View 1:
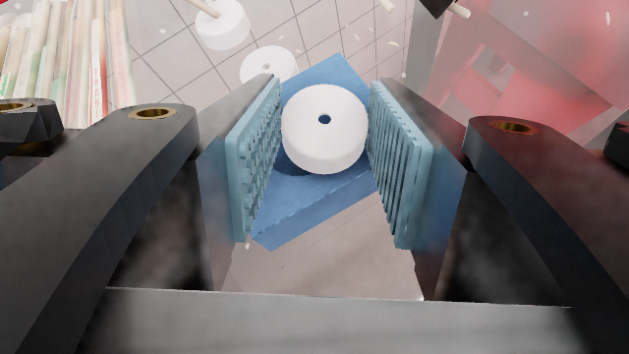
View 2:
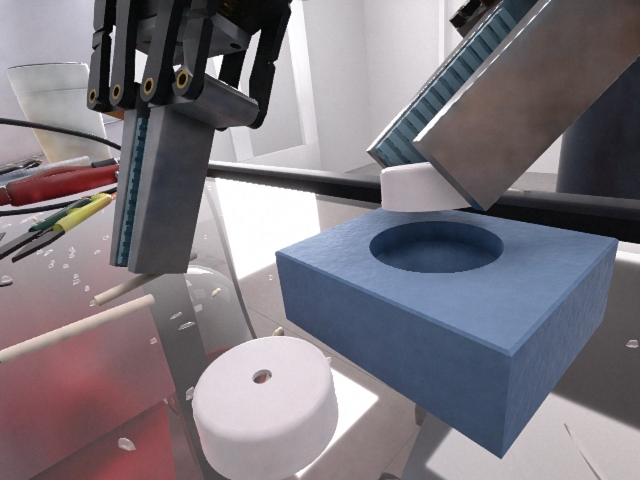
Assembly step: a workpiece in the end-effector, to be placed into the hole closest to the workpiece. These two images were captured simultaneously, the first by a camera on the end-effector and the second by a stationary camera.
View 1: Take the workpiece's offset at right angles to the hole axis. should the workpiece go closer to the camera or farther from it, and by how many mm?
farther from the camera, 8.3 mm

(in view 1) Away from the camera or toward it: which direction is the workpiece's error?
Toward the camera.

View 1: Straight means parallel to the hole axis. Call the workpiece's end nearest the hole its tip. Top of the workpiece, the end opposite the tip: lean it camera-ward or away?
Away

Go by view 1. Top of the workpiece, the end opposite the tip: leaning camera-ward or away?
Camera-ward

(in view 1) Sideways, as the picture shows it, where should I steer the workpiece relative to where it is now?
Further left

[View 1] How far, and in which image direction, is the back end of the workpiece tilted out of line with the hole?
9.1° to the right
